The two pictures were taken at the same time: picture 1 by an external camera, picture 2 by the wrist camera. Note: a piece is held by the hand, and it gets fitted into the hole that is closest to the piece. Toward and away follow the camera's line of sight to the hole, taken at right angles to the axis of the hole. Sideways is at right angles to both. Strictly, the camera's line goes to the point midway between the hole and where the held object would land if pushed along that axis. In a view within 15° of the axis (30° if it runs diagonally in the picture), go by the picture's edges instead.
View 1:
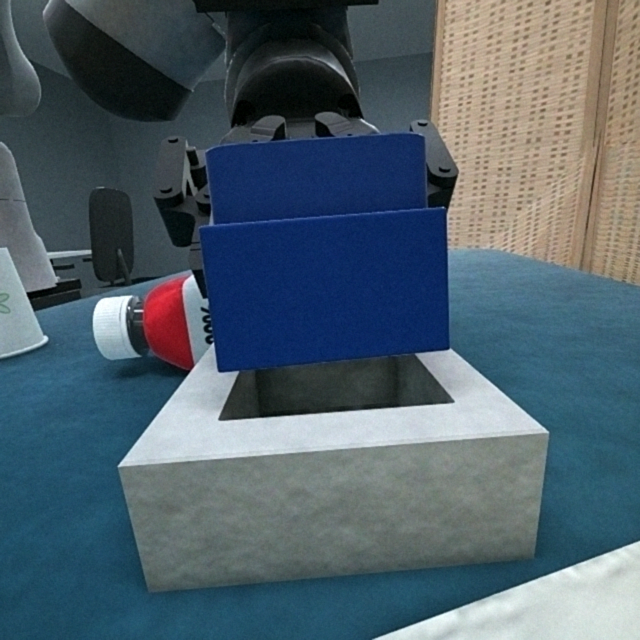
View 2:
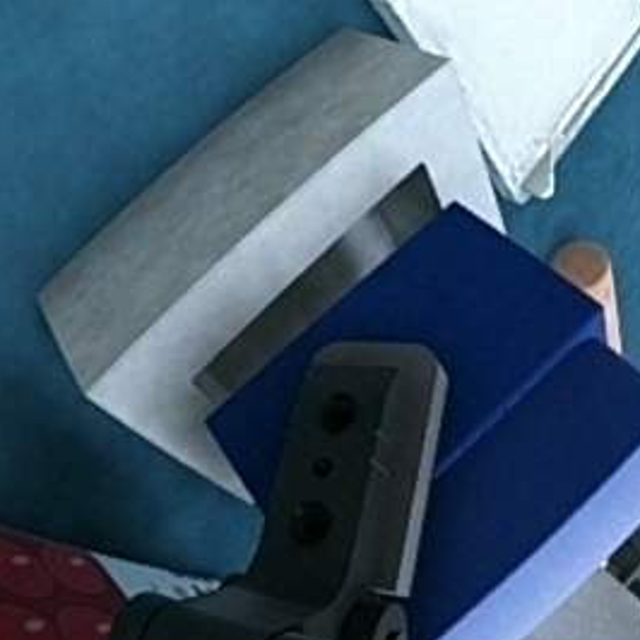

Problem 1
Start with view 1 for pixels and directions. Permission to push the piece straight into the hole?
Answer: Not yet. Swing the piece's rear end 5° towards the camera, pivoting on its leading end. Move the piece 0.5 mm right and 2.8 mm towards the camera. Then guide it straight in.
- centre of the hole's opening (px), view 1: (329, 365)
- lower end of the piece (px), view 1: (326, 336)
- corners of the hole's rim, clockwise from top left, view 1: (251, 343), (396, 332), (456, 403), (216, 421)
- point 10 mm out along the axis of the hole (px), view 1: (328, 339)
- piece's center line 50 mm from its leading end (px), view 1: (314, 190)
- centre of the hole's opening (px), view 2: (367, 348)
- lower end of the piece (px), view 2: (387, 380)
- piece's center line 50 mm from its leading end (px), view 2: (544, 539)
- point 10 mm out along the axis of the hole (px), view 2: (395, 370)
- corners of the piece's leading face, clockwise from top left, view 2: (200, 421), (454, 196), (514, 350), (340, 510)
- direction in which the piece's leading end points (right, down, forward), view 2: [-0.61, -0.53, 0.59]
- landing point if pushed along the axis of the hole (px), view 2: (360, 357)
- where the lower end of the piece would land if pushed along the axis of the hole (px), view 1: (327, 363)
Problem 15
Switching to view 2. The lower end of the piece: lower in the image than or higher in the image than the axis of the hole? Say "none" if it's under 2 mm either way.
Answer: lower
